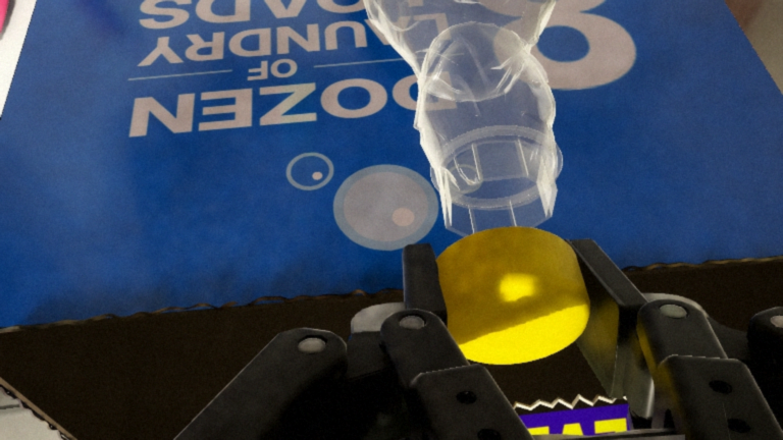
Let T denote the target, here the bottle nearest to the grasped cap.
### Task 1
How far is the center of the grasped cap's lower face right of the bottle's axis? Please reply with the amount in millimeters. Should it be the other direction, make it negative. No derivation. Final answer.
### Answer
-3
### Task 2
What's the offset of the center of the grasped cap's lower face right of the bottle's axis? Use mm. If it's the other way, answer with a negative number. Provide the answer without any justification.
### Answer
-3
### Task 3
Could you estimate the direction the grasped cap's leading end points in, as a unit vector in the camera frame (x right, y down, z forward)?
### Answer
[-0.06, -0.74, 0.67]
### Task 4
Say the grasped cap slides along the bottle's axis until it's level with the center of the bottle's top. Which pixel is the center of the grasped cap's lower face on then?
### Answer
[488, 204]
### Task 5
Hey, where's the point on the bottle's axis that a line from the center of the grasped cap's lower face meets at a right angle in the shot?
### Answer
[515, 278]
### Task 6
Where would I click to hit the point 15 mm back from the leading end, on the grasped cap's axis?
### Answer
[513, 326]
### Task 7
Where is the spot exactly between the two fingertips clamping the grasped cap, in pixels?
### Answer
[496, 273]
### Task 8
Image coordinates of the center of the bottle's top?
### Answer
[500, 210]
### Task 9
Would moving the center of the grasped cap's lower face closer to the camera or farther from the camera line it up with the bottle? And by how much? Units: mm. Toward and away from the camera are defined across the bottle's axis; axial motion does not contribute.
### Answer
Farther, 4 mm
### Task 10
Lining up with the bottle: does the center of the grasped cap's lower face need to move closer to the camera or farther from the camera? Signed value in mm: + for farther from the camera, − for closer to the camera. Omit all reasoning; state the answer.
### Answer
+4
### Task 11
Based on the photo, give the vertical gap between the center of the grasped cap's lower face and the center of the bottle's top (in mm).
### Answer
21 mm
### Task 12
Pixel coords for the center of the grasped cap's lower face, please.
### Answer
[502, 273]
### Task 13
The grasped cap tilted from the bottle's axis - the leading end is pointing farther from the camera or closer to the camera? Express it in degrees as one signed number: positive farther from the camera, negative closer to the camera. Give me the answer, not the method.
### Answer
+7
